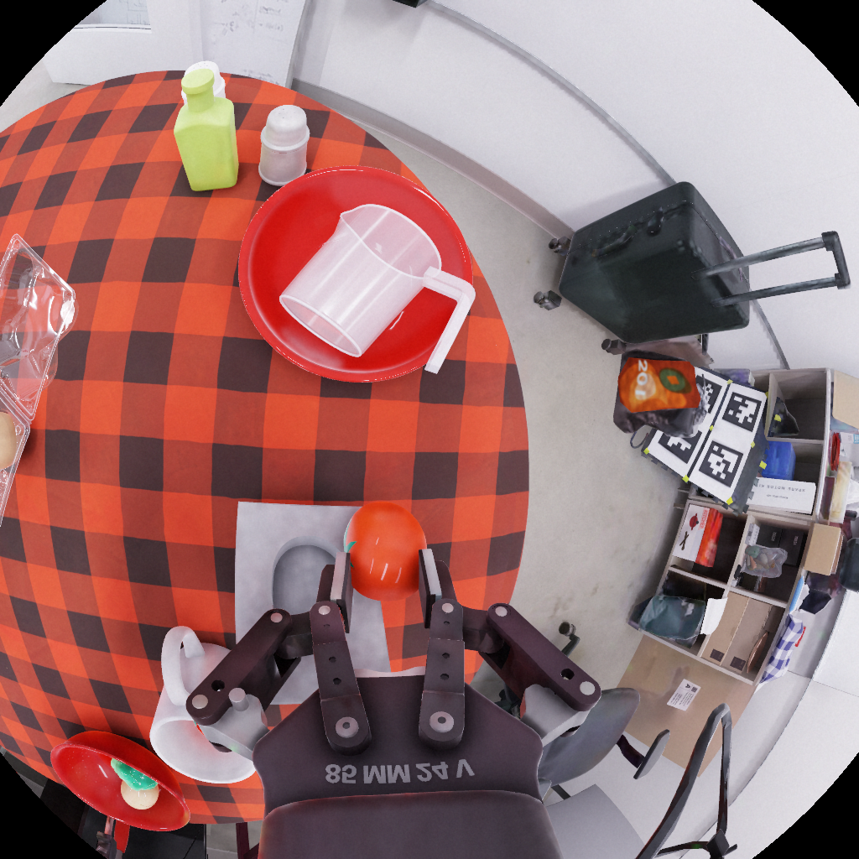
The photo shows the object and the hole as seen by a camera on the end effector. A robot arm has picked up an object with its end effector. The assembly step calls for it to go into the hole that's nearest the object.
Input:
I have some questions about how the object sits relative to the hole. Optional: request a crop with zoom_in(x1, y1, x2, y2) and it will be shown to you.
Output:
zoom_in(240, 410, 540, 710)
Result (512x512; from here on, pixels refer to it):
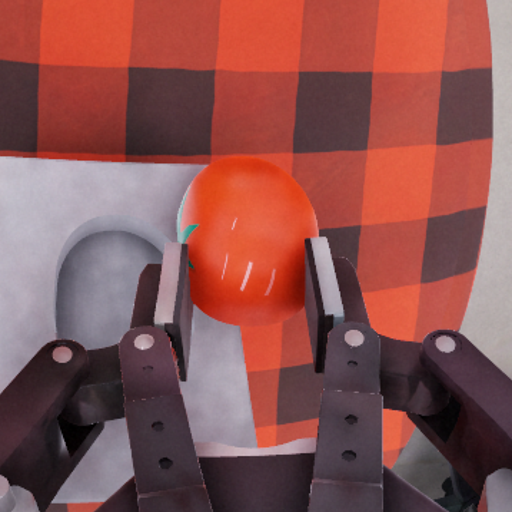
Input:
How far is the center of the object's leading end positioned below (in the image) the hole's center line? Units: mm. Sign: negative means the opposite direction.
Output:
-19.3
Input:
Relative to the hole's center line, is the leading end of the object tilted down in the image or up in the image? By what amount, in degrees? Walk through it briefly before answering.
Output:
Leading end at (245, 248)
20 mm back along its center line: (256, 206)
If it were straight, that would be at (262, 228)
The difference has a component of 22.7 px up in the image
At about 3.13 px/mm, that's 22.7 / 3.13 = 7.3 mm
Its rear end leans asin(7.3 / 20) = 21° that way, so its leading end points down in the image
Answer: down, 21°
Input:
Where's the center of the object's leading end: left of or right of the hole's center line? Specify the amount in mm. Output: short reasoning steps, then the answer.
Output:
Leading end at (245, 248), hole at (123, 302)
Gap along the axis ≈ 19.5 mm
Pushed straight in, it lands at (231, 264)
Its miss has a component of 104.5 px right
Scale that way ≈ 2.96 px/mm
Offset = 104.5 / 2.96 = 35.3 mm
Answer: right, 35.3 mm
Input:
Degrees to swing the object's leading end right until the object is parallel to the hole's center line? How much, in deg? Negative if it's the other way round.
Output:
-5
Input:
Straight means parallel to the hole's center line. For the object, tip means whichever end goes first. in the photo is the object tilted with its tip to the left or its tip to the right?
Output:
right
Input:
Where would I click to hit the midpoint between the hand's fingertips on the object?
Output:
(248, 258)
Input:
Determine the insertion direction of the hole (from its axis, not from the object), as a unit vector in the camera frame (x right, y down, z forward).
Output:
[-0.35, 0.58, 0.74]
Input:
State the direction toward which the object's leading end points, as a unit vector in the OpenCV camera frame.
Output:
[-0.24, 0.84, 0.49]
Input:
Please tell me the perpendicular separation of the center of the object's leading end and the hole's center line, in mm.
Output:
40.2 mm
